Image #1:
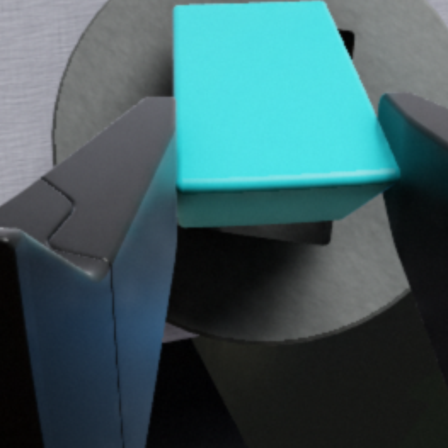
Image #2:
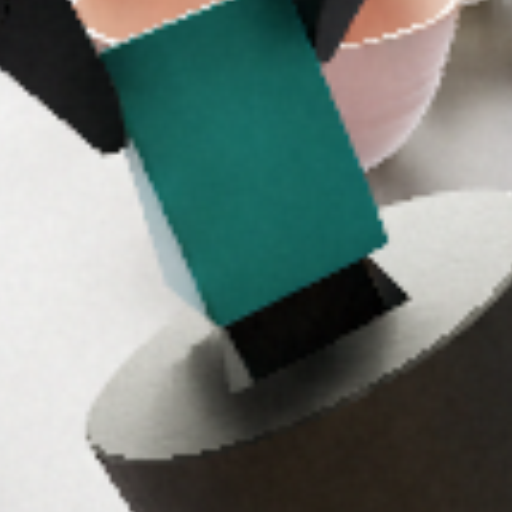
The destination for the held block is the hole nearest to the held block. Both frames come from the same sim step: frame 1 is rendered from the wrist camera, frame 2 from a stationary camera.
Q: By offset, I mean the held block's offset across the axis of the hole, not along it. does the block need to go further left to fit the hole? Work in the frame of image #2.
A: no
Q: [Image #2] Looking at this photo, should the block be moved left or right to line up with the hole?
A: It should be moved right.
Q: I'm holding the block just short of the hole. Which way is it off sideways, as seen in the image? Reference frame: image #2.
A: Left.
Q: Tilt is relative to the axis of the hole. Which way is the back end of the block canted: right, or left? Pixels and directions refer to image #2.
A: It's canted right.
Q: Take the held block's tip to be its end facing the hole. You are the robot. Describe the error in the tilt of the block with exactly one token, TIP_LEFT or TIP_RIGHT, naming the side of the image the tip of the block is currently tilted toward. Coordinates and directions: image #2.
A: TIP_LEFT
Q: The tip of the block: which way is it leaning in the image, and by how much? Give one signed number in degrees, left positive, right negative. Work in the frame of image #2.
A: 5°
